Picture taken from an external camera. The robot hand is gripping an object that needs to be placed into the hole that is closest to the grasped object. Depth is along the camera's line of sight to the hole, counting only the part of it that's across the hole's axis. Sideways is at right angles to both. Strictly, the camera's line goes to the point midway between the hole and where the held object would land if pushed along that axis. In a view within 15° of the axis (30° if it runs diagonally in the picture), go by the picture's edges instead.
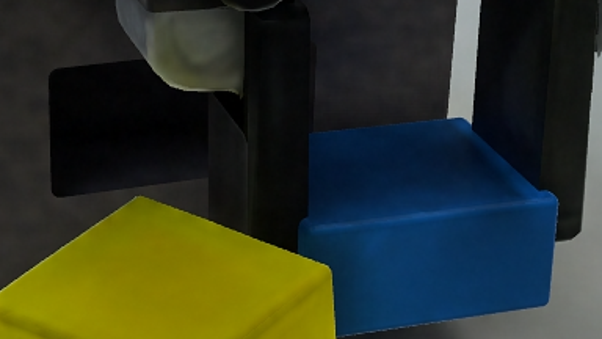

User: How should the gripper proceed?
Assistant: Swing the object's rear end 2 degrees to the left and 3 degrees further from the camera, pivoting on its leading end. Shift the object 12.5 mm to the left and 16.9 mm nearer to the camera. Then slide it straight in.

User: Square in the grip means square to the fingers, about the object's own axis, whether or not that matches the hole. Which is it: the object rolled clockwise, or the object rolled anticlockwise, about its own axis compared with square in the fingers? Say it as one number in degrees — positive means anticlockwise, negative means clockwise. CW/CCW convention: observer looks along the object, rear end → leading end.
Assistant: -2

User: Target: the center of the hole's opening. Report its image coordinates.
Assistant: [185, 118]

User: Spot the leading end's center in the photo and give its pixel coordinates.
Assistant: [347, 179]

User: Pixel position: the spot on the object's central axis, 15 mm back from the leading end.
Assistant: [390, 224]

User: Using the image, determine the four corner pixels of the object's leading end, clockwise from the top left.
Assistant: [229, 139], [465, 113], [457, 218], [226, 248]

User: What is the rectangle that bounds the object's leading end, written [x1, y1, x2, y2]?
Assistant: [226, 113, 465, 248]

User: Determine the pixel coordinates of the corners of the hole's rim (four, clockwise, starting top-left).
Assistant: [48, 69], [317, 38], [311, 163], [50, 199]

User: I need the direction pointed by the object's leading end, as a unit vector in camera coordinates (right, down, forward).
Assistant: [-0.37, -0.40, 0.84]

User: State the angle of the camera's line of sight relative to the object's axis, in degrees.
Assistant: 33

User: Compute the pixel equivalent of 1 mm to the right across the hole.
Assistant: 7.2

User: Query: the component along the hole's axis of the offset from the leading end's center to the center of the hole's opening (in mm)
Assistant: 11.5

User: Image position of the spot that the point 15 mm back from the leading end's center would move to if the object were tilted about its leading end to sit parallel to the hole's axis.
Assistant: [389, 230]

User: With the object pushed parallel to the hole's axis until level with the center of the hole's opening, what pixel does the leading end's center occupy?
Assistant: [317, 143]

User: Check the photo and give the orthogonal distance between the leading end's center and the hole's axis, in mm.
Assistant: 21.0
